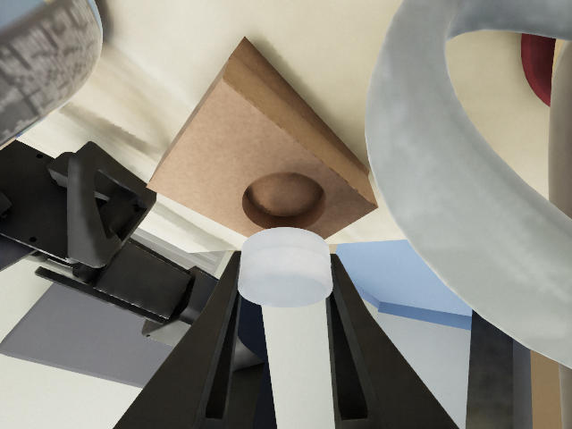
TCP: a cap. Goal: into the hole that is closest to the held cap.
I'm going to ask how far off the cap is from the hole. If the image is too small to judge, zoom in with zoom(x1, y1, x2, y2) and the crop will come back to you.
zoom(200, 120, 390, 310)
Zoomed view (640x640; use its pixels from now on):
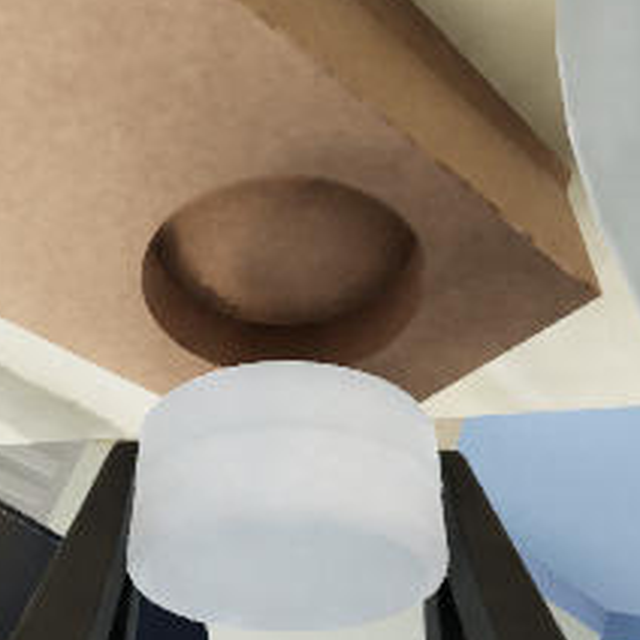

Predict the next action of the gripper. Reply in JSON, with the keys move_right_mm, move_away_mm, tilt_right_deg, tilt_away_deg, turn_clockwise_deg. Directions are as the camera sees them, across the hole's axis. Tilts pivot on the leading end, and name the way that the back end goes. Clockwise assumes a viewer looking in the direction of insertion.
{"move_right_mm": -0.1, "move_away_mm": -8.2, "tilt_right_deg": 1, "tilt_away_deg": -4, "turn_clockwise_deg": 0}

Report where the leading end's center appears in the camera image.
[287, 443]

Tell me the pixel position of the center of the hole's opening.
[284, 288]

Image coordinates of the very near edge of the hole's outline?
[283, 175]

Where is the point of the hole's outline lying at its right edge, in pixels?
[427, 286]

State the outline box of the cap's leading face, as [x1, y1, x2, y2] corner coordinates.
[139, 359, 435, 509]

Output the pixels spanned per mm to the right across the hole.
6.6

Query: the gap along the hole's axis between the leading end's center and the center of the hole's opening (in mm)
23 mm

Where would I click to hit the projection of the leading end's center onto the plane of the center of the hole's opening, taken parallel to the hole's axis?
[286, 324]
